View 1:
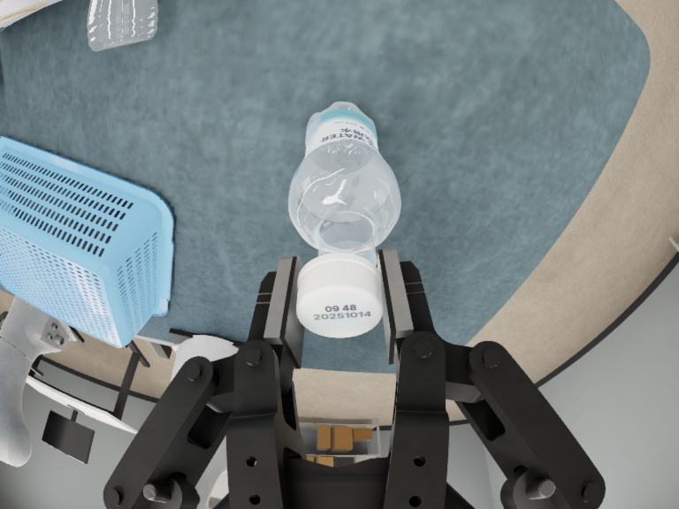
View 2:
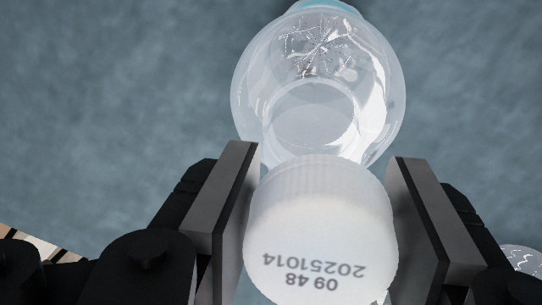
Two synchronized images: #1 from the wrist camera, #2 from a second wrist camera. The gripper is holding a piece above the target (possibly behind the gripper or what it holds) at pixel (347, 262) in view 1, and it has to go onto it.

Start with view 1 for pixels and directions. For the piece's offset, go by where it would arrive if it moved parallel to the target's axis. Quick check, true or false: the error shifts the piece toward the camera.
True
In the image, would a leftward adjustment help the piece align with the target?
No
